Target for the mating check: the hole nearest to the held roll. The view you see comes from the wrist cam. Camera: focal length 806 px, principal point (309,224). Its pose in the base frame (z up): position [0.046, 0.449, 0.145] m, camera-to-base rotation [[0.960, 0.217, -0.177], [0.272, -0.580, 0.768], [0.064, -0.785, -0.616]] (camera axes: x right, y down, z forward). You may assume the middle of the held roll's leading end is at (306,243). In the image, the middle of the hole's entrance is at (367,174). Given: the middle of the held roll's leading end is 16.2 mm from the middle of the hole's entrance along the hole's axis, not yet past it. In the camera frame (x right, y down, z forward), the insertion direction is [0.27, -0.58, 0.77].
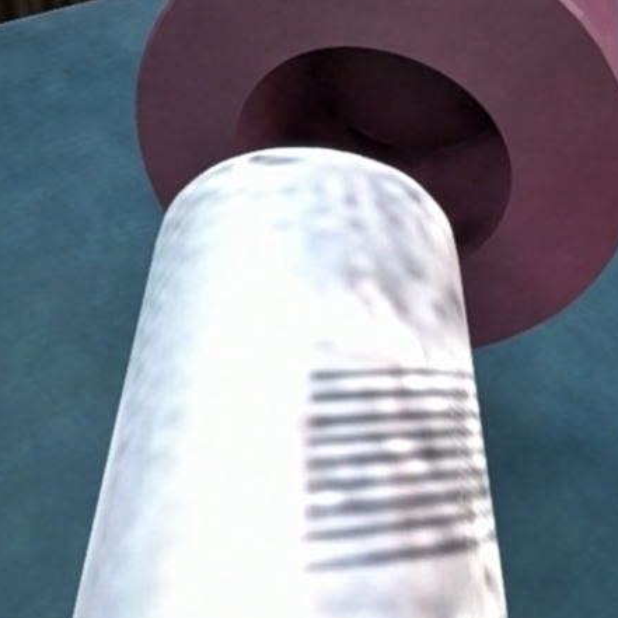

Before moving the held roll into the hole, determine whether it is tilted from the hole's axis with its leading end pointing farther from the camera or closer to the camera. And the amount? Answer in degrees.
7° closer
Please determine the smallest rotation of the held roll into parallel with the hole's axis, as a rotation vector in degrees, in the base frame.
[-11, 0, -15]
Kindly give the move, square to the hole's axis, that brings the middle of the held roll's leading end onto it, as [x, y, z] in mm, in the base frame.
[3.9, 0.0, 0.7]
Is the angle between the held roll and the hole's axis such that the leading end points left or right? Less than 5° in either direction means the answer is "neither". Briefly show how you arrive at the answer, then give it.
Leading end at (306,243)
30 mm back along its center line: (296,479)
If it were straight, that would be at (218,435)
The difference has a component of 90.5 px right
At about 10.49 px/mm, that's 90.5 / 10.49 = 8.6 mm
Its rear end leans asin(8.6 / 30) = 17° that way, so its leading end points left
Answer: Left
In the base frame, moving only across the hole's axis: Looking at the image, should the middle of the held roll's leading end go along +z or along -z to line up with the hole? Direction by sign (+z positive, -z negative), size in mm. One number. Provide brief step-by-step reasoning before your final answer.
Move right ≈ 3.6 mm, along [0.97, 0.00, -0.24]
Move farther from the camera ≈ -1.7 mm, along [-0.24, 0.00, -0.97]
z: 3.6 × -0.24 + -1.7 × -0.97 = 0.8 mm
Answer: 0.8
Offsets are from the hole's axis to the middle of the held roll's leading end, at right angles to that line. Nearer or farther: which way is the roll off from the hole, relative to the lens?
Farther
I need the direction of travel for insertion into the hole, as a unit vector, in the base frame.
[0.00, 1.00, 0.00]
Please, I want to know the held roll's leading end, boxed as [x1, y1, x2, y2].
[165, 141, 450, 323]
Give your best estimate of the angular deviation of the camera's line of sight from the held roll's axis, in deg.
50
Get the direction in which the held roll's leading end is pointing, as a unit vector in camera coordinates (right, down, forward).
[0.03, -0.75, 0.66]
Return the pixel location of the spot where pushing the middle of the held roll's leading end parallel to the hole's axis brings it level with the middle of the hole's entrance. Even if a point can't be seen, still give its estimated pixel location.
(339,173)
